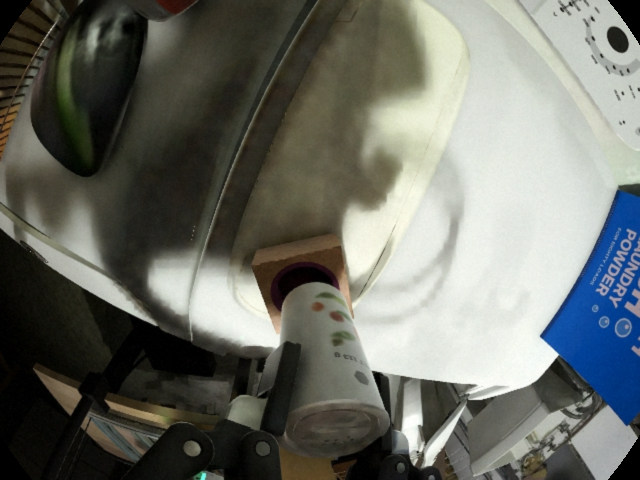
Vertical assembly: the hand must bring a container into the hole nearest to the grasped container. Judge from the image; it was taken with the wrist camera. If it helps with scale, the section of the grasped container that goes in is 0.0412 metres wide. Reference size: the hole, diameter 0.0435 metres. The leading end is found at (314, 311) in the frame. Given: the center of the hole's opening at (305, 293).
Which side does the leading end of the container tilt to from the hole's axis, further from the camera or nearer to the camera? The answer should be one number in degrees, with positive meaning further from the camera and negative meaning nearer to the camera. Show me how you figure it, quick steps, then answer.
Leading end at (314, 311)
50 mm back along its center line: (322, 367)
If it were straight, that would be at (321, 372)
The difference has a component of 4.0 px nearer to the camera
At about 1.34 px/mm, that's 4.0 / 1.34 = 3.0 mm
Its back end leans asin(3.0 / 50) = 3° that way, so its leading end points further from the camera
Answer: 3
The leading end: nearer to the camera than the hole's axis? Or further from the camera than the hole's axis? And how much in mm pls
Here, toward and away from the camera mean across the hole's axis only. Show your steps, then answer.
Leading end at (314, 311), hole at (305, 293)
Gap along the axis ≈ 30.4 mm
Pushed straight in, it lands at (312, 286)
Its miss has a component of 5.7 px nearer to the camera
Scale that way ≈ 1.16 px/mm
Offset = 5.7 / 1.16 = 4.9 mm
Answer: 4.9 mm nearer
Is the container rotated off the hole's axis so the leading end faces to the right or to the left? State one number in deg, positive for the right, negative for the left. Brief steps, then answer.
Leading end at (314, 311)
50 mm back along its center line: (322, 367)
If it were straight, that would be at (321, 372)
The difference has a component of 1.5 px to the right
At about 2.15 px/mm, that's 1.5 / 2.15 = 0.7 mm
Its back end leans asin(0.7 / 50) = 1° that way, so its leading end points to the left
Answer: -1
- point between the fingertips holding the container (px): (329, 365)
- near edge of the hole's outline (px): (302, 266)
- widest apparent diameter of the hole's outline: 59 px
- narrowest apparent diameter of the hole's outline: 50 px
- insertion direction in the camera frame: [-0.08, -0.35, 0.93]
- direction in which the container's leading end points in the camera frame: [-0.09, -0.29, 0.95]
